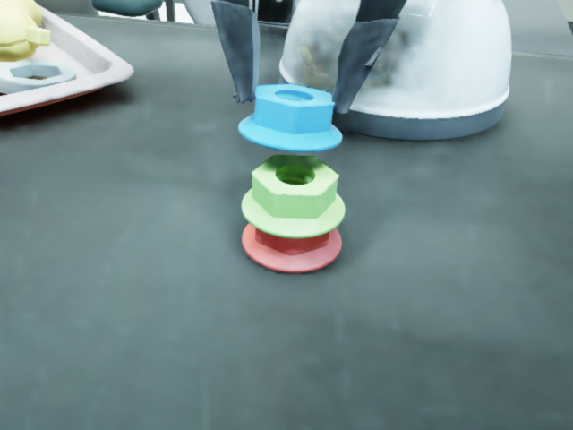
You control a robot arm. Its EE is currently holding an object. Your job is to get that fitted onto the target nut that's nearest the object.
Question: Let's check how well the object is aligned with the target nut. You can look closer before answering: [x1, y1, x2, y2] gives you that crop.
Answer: [210, 80, 380, 250]
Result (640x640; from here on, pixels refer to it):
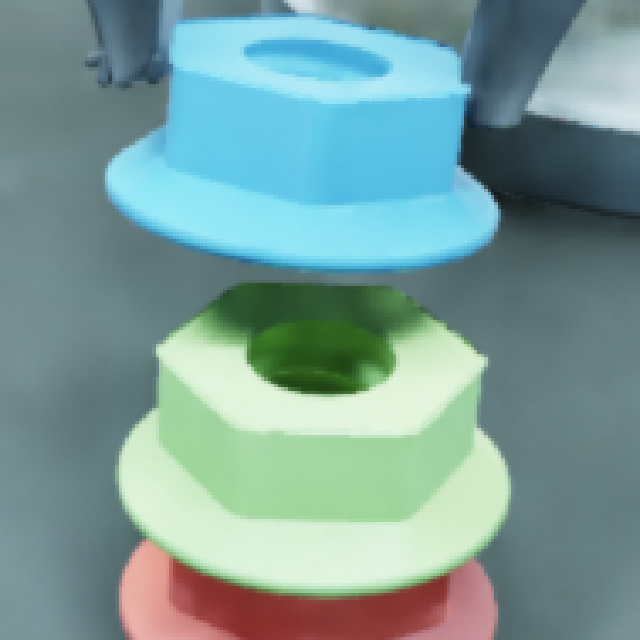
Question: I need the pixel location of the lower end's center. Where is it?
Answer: (301, 205)
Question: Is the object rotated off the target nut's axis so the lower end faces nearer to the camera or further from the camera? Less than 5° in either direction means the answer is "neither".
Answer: nearer
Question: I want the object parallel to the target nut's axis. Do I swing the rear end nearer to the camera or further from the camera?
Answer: nearer
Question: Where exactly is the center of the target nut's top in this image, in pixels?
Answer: (321, 353)
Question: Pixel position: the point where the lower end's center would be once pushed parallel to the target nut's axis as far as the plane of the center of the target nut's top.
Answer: (297, 281)
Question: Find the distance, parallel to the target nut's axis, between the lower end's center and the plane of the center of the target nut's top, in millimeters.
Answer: 7.5 mm
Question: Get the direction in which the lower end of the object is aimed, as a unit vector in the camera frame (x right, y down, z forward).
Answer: [-0.10, 0.88, 0.45]
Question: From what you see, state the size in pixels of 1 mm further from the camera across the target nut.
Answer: 5.9
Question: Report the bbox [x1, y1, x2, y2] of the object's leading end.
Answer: [105, 144, 496, 276]
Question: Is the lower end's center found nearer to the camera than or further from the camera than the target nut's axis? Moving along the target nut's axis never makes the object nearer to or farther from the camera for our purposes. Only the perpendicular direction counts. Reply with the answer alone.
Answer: further
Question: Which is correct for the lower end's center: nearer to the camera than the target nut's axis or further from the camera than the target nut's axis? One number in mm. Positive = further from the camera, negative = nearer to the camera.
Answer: 12.8
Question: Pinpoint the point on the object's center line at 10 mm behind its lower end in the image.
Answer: (314, 93)
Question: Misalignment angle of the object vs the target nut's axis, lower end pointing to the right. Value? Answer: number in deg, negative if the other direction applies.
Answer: -3
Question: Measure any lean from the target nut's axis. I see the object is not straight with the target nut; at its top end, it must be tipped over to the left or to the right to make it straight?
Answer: It must be tipped to the left.
